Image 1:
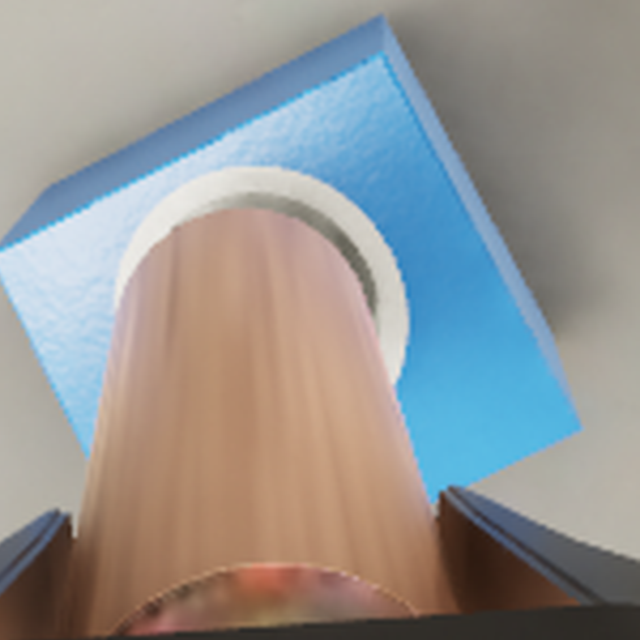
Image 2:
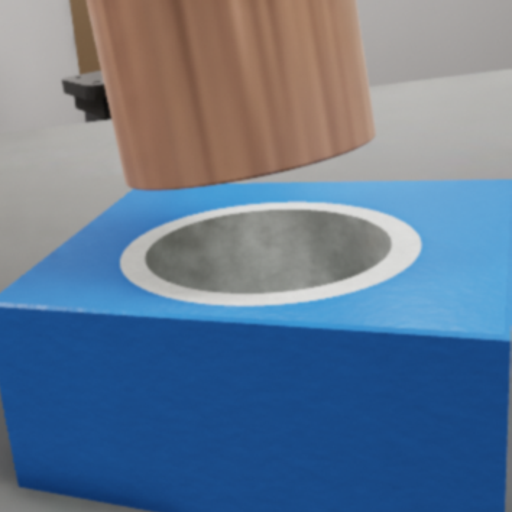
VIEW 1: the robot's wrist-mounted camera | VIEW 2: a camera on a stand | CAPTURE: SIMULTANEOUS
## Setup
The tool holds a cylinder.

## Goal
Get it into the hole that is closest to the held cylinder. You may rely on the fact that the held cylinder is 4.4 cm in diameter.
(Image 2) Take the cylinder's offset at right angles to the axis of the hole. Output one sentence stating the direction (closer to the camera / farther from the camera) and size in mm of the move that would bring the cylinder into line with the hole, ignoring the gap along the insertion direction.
Move it 3.6 mm farther from the camera.
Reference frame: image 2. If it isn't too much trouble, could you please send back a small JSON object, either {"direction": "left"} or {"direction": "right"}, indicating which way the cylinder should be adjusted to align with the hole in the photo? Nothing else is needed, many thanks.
{"direction": "right"}
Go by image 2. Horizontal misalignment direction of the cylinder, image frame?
left
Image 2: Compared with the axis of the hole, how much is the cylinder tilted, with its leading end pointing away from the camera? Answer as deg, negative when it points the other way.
-6
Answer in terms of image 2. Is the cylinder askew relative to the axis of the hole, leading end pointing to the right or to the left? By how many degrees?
right, 6 degrees
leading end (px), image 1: [242, 338]
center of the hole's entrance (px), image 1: [258, 316]
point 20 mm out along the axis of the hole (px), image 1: [247, 367]
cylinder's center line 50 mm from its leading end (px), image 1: [253, 513]
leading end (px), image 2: [246, 158]
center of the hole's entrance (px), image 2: [263, 246]
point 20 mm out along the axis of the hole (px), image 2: [256, 143]
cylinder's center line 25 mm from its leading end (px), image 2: [220, 18]
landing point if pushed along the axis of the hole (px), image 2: [253, 254]
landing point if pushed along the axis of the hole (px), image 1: [253, 293]
